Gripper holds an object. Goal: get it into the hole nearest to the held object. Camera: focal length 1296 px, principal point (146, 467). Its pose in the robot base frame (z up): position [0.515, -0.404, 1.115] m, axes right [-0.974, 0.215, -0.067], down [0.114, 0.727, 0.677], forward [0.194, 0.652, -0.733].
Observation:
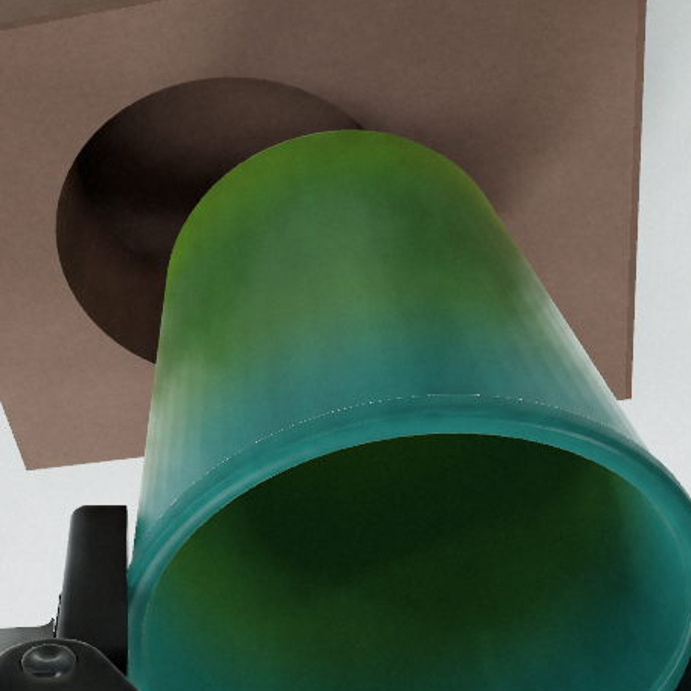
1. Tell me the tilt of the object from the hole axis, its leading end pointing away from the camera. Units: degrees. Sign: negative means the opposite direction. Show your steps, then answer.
If it were straight, the object would be seen about 34° from end-on
It's seen about 33° from end-on
Its rear end leans 34 - 33 = 1° towards the camera, so its leading end points away from the camera
Final answer: 1
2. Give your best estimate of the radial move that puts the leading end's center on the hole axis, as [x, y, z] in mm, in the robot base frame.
[16.2, -1.5, 0.0]
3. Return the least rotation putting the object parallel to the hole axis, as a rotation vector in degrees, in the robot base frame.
[-1, 5, 0]
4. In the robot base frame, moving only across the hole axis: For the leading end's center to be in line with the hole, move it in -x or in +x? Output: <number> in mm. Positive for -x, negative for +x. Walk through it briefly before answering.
Move right ≈ -16.3 mm, along [-0.99, 0.13, 0.00]
Move away from the camera ≈ 0.7 mm, along [0.13, 0.99, 0.00]
x: -16.3 × -0.99 + 0.7 × 0.13 = 16.2 mm
Final answer: -16.2
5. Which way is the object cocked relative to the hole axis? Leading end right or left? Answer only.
left
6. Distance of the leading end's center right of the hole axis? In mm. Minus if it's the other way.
16.3
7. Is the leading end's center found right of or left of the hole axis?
right
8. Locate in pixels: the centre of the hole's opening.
(229, 241)
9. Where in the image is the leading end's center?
(332, 278)
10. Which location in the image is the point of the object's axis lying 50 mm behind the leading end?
(378, 489)
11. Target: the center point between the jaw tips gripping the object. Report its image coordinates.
(370, 545)
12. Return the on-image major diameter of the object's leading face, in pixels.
333 px
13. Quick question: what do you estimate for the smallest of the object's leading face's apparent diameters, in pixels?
276 px
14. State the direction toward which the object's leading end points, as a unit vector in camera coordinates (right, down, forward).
[-0.01, -0.65, 0.76]
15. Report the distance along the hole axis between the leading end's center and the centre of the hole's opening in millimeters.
12.5 mm
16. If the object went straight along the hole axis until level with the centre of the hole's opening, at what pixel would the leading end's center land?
(329, 234)
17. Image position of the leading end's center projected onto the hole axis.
(228, 285)
